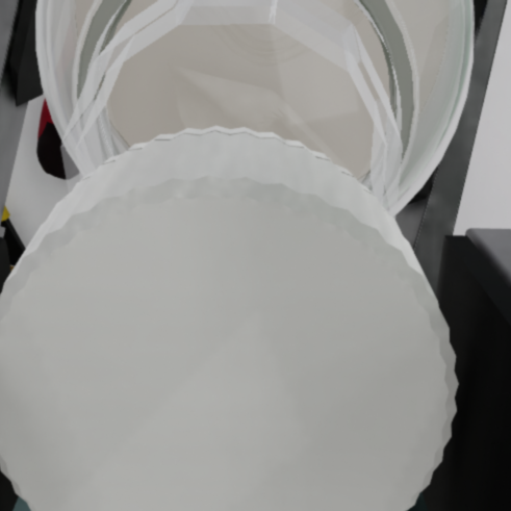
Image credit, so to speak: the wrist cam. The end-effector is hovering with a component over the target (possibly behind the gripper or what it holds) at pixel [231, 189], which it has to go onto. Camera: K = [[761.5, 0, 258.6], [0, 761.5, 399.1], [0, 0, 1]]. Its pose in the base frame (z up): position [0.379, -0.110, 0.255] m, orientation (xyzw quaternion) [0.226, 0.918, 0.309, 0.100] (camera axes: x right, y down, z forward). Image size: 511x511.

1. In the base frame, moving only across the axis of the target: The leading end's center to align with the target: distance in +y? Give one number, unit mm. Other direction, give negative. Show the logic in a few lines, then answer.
Move right ≈ -1.4 mm, along [-0.78, 0.62, 0.00]
Move away from the camera ≈ -11.5 mm, along [0.62, 0.78, 0.00]
y: -1.4 × 0.62 + -11.5 × 0.78 = -9.8 mm
=> -9.8

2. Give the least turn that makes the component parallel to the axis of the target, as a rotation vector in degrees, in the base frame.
[-5, 7, 0]

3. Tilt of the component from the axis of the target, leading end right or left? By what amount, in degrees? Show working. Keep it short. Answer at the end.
Leading end at [224, 323]
10 mm back along its center line: [221, 371]
If it were straight, that would be at [215, 383]
The difference has a component of 4.7 px right
At about 11.2 px/mm, that's 4.7 / 11.2 = 0.4 mm
Its rear end leans asin(0.4 / 10) = 2° that way, so its leading end points left
=> 2 degrees left

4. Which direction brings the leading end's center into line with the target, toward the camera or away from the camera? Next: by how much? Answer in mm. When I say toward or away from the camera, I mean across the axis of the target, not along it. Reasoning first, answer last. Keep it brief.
Leading end at [224, 323], target at [231, 189]
Gap along the axis ≈ 6.0 mm
Pushed straight on, it lands at [228, 293]
Its miss has a component of 102.4 px away from the camera
Scale that way ≈ 8.93 px/mm
Offset = 102.4 / 8.93 = 11.5 mm
=> 11.5 mm toward

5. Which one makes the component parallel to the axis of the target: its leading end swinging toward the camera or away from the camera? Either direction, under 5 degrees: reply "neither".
toward

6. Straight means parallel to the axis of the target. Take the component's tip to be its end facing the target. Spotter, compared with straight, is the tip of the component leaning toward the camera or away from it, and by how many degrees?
Away from the camera, 8°

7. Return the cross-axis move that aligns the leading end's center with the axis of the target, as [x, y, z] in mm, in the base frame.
[-6.0, -9.9, 0.0]
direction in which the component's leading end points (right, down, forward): [-0.02, -0.51, 0.86]
